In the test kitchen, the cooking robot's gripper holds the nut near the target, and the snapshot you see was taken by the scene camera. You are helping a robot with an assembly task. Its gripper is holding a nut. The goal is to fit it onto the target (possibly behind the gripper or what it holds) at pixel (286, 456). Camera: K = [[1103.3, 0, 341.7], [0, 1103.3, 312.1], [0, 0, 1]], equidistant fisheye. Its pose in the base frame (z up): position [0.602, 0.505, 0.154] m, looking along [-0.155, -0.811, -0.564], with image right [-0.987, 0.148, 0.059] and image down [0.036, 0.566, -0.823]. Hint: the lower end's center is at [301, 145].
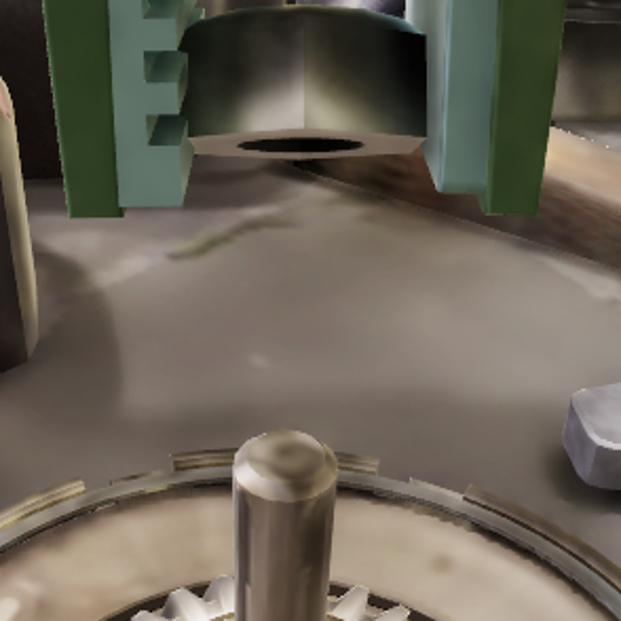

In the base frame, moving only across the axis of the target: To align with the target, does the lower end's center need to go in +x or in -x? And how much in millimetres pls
0 mm

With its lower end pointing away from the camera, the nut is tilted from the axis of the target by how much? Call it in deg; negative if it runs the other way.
-32

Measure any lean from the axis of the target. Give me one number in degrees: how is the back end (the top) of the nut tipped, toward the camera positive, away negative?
-32°

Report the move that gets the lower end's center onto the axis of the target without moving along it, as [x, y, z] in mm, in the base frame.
[0.2, 0.2, 0.0]

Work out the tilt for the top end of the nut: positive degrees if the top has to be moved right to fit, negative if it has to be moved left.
+3°

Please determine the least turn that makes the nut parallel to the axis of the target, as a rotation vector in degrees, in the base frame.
[-33, 1, 0]

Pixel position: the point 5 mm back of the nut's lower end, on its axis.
[301, 76]

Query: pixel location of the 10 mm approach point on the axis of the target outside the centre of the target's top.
[289, 363]

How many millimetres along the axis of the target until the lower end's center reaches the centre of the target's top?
29 mm

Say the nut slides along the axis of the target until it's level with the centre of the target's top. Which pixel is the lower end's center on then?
[288, 454]
